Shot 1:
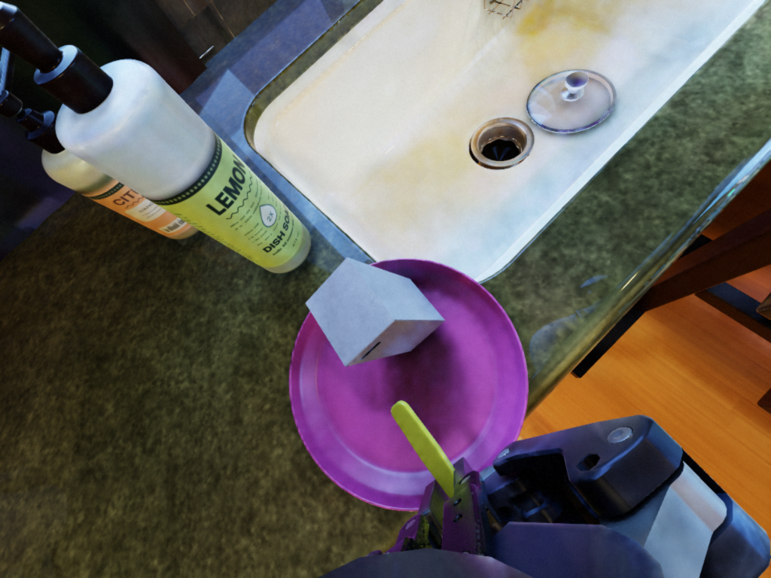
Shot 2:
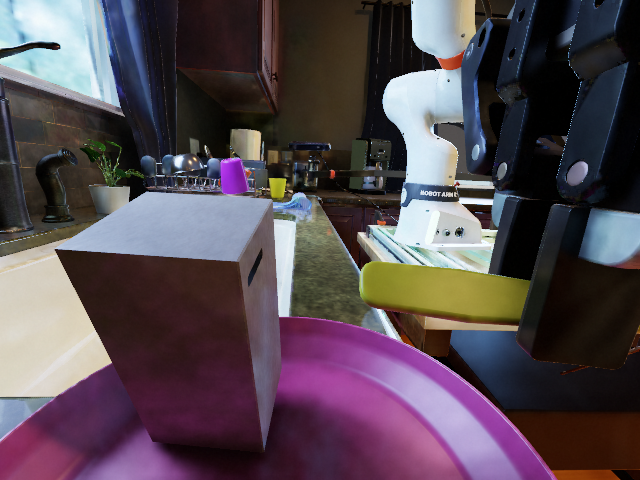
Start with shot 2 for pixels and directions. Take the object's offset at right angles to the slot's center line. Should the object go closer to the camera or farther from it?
Farther
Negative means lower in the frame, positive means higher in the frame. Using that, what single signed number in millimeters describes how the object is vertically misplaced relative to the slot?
-2.4 mm
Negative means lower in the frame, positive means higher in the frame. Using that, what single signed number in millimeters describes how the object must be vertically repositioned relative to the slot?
+2.4 mm
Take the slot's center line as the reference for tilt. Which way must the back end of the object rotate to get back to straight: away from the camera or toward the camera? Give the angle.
Toward the camera, 2°
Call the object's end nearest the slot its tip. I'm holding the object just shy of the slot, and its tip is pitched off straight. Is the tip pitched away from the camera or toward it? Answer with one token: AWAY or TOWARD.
TOWARD
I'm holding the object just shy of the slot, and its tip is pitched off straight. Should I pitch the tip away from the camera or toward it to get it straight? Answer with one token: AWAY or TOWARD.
AWAY
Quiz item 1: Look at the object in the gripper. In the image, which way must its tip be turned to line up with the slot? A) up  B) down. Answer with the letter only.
B
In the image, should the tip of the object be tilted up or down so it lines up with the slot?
down
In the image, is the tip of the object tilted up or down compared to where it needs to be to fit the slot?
up
